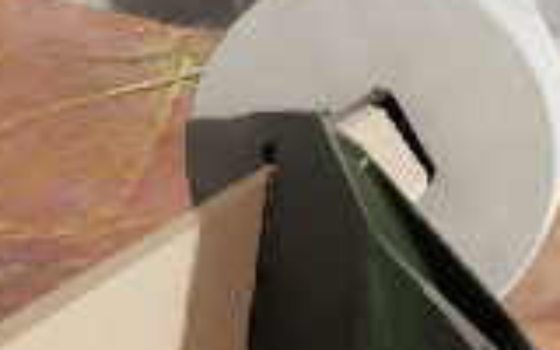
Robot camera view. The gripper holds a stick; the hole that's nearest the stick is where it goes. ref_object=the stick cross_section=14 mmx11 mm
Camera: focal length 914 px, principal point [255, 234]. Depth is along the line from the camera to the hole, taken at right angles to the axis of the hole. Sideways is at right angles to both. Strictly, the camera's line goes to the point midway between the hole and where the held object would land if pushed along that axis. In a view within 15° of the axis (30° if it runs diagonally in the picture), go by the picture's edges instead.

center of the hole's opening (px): [356, 163]
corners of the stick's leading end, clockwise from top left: [279, 169], [376, 100], [433, 183], [333, 246]
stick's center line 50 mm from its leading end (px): [164, 334]
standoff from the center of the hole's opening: 2.5 mm
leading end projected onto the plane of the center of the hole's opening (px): [360, 172]
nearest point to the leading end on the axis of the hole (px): [350, 166]
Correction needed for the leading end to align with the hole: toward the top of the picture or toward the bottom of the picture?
up
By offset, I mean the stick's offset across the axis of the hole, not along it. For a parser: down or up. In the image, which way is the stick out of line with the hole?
down
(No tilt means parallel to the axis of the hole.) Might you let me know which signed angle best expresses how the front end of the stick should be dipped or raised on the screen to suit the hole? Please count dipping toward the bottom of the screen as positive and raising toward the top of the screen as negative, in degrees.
+4°
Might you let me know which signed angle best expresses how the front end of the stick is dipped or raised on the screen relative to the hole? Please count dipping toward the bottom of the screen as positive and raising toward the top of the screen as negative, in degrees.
-4°
